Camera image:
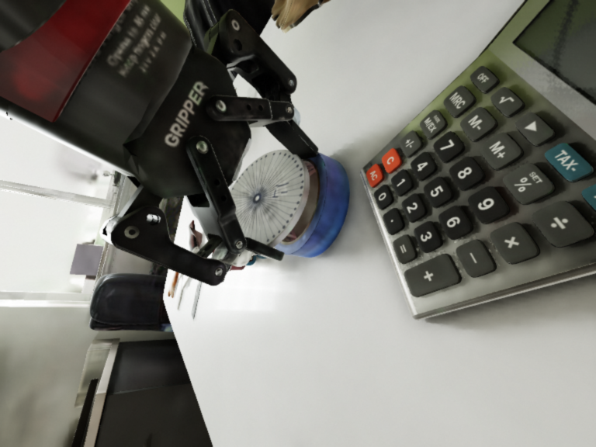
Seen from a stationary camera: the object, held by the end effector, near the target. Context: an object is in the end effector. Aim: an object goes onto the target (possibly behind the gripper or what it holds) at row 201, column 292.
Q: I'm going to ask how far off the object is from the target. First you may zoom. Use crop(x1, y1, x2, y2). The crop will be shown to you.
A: crop(210, 80, 420, 290)
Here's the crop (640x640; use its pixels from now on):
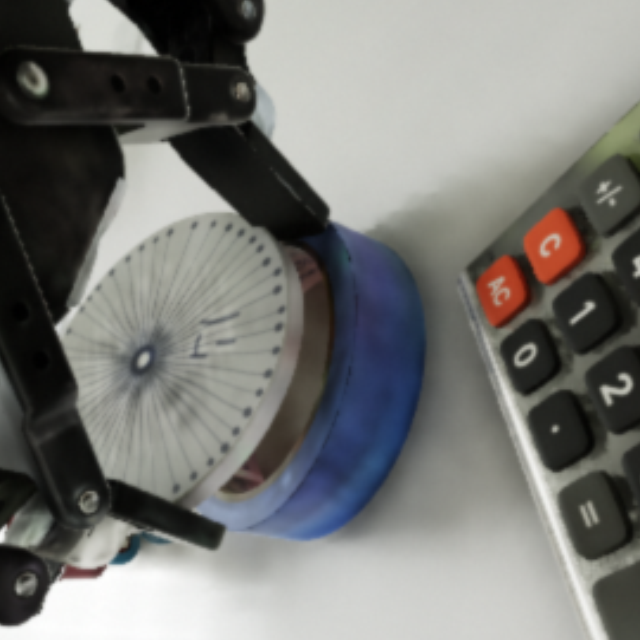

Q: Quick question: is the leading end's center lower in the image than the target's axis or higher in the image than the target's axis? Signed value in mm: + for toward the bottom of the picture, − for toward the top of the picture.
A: 8

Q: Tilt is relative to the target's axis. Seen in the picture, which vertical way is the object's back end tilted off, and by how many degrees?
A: Up, 14.1°

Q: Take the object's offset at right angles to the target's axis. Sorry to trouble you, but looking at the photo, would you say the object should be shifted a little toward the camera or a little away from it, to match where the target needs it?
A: toward

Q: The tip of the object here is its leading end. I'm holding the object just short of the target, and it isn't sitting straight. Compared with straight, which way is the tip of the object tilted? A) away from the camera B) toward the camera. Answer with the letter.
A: A

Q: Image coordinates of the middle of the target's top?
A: (251, 369)

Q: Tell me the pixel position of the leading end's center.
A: (164, 371)

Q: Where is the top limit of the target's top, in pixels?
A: (296, 209)

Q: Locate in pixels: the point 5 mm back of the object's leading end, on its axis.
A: (153, 364)

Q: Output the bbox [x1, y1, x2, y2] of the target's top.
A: [177, 212, 356, 530]

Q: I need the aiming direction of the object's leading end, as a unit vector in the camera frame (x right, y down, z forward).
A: [0.59, 0.37, 0.72]

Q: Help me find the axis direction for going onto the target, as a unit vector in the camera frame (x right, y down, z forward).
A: [0.83, 0.20, 0.52]

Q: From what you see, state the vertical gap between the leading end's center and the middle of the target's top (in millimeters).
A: 21

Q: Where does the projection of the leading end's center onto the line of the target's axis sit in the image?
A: (190, 351)

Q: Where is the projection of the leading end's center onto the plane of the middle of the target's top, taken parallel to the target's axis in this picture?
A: (224, 387)
